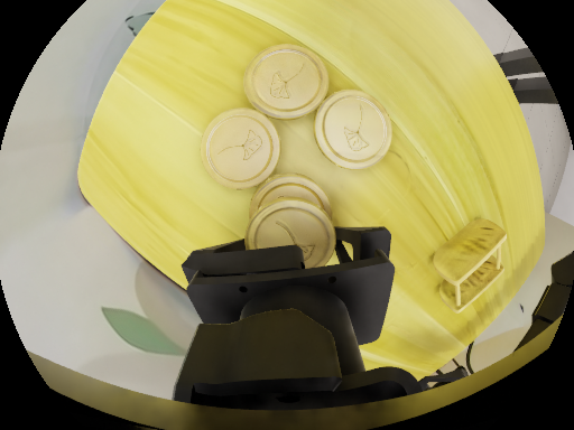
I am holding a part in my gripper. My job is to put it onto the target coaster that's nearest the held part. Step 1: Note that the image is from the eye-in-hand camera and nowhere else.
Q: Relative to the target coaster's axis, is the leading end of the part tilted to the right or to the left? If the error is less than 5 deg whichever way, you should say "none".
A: none
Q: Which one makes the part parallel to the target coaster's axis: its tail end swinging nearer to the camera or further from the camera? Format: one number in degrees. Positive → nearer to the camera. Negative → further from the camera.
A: 1
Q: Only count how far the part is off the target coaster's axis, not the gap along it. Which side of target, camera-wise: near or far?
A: Far.
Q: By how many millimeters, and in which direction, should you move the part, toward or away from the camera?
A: 15.5 mm toward the camera
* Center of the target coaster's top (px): (290, 217)
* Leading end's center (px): (290, 239)
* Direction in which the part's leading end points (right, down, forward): [0.00, -0.34, 0.94]
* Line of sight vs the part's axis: 27 deg
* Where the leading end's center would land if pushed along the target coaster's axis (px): (290, 232)
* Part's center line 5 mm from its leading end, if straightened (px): (290, 241)
